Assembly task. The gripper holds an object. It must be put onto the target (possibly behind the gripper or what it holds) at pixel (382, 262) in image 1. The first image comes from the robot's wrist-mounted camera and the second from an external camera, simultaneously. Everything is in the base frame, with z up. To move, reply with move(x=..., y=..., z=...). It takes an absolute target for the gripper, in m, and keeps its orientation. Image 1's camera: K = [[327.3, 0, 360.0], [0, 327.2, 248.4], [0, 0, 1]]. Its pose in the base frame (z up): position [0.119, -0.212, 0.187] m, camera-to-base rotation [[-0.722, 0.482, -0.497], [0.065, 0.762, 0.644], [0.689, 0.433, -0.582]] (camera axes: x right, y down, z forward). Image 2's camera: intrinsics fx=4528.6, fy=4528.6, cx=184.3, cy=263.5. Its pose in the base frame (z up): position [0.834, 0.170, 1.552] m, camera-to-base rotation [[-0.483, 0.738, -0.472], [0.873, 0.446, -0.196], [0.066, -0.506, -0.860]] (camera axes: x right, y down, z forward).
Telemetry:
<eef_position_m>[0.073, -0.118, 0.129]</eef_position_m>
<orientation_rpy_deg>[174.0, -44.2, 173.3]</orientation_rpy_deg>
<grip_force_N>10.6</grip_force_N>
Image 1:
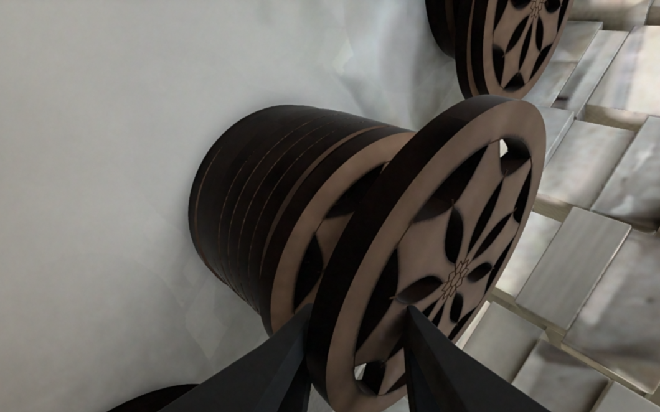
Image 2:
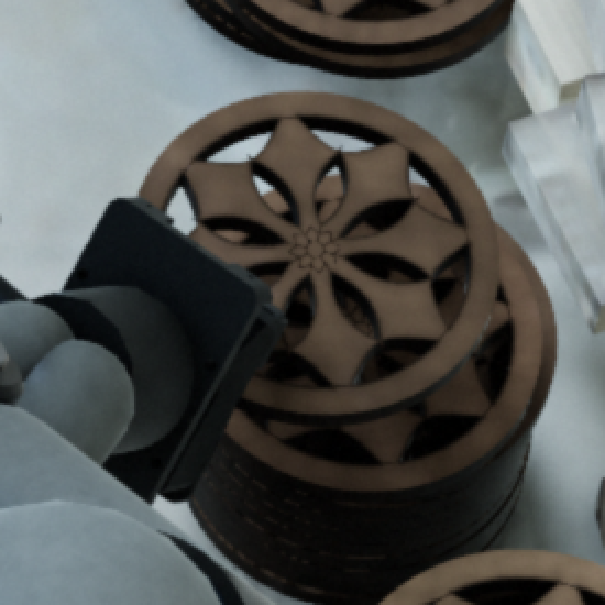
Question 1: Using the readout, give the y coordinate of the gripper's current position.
-0.118
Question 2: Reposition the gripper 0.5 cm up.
move(x=0.073, y=-0.118, z=0.134)
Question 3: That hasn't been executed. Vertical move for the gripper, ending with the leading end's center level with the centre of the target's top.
move(x=0.073, y=-0.118, z=0.093)
